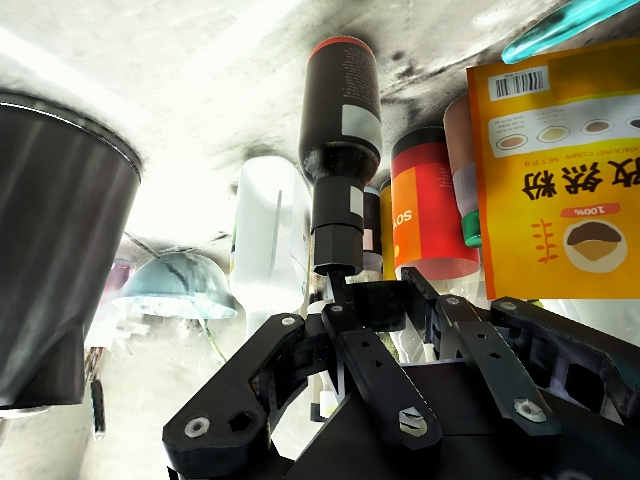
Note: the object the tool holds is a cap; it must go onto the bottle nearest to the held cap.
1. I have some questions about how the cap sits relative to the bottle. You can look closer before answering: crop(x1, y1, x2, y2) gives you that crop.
crop(260, 200, 450, 390)
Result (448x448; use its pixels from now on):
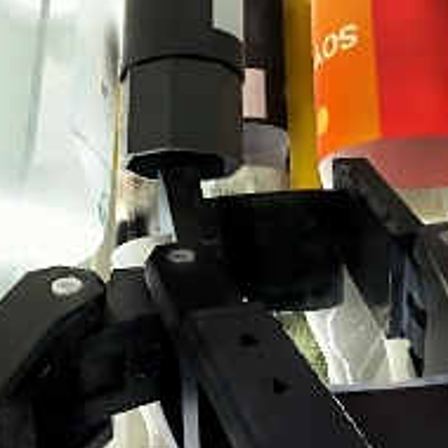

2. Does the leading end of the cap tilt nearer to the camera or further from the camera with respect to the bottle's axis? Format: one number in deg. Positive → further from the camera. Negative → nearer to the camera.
-12

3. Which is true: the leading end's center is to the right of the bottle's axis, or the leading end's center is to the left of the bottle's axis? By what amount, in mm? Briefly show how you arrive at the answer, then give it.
Leading end at [259, 195], bottle at [180, 167]
Gap along the axis ≈ 6.3 mm
Pushed straight on, it lands at [258, 168]
Its miss has a component of 78.3 px to the right
Scale that way ≈ 4.45 px/mm
Offset = 78.3 / 4.45 = 17.6 mm
Answer: right, 17.6 mm

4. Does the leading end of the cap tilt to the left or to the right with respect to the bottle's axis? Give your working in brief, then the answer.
Leading end at [259, 195]
20 mm back along its center line: [268, 287]
If it were straight, that would be at [262, 287]
The difference has a component of 7.9 px to the right
At about 4.7 px/mm, that's 7.9 / 4.7 = 1.7 mm
Its back end leans asin(1.7 / 20) = 5° that way, so its leading end points to the left
Answer: left

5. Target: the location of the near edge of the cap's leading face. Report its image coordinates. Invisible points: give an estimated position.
[265, 191]

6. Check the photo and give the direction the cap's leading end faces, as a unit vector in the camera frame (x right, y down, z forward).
[-0.08, -0.98, 0.18]

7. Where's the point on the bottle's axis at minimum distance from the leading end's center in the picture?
[179, 194]
